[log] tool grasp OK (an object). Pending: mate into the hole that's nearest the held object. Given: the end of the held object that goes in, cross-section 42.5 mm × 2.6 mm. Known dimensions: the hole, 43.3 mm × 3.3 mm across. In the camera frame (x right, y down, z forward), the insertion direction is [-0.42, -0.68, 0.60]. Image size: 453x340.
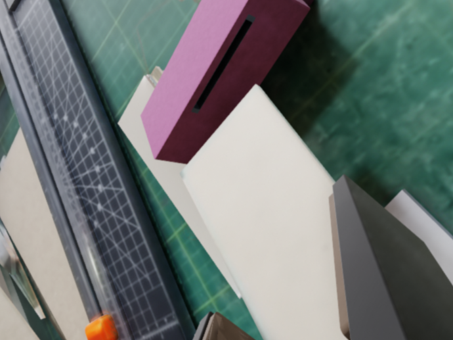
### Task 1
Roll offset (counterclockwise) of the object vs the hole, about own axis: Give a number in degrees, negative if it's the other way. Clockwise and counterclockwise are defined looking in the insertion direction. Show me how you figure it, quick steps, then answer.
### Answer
Across its leading end, its midline runs from [181, 174] to [256, 83]
Matched to the hole, that would run from [190, 175] to [247, 79]
So it's rolled about 11° clockwise
Answer: -11
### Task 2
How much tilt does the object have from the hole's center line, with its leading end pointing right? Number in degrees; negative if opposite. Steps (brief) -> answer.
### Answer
Leading end at [217, 130]
50 mm back along its center line: [289, 243]
If it were straight, that would be at [275, 250]
The difference has a component of 15.8 px right
At about 3.7 px/mm, that's 15.8 / 3.7 = 4.3 mm
Its back end leans asin(4.3 / 50) = 5° that way, so its leading end points left
Answer: -5
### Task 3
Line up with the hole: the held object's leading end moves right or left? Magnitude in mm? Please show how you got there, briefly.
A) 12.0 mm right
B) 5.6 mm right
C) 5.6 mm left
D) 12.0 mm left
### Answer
Leading end at [217, 130], hole at [221, 67]
Gap along the axis ≈ 32.1 mm
Pushed straight in, it lands at [191, 76]
Its miss has a component of 30.6 px left
Scale that way ≈ 2.55 px/mm
Offset = 30.6 / 2.55 = 12.0 mm
Answer: A
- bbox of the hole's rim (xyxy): [193, 19, 252, 109]
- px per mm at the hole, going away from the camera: 2.0
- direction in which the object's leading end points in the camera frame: [-0.49, -0.65, 0.58]
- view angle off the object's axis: 46°
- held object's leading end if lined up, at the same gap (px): [250, 118]
